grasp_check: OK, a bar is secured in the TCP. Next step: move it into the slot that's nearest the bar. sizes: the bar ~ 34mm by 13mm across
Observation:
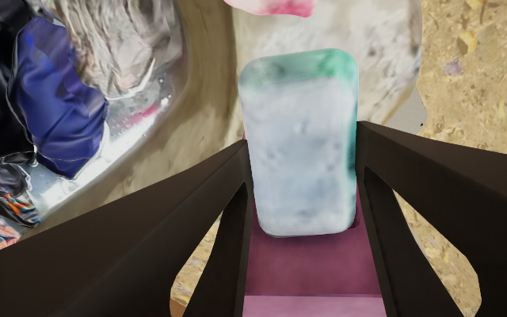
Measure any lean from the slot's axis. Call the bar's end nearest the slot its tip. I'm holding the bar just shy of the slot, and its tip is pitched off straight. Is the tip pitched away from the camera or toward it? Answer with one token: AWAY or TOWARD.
TOWARD
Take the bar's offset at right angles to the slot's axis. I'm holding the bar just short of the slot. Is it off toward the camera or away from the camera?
It's off toward the camera.
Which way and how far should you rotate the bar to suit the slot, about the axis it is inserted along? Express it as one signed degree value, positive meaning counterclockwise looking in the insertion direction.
-5°
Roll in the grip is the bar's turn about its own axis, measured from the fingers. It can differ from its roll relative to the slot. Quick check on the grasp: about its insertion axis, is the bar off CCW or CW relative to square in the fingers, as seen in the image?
CCW
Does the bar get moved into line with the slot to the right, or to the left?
right
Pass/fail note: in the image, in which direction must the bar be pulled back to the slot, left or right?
Right
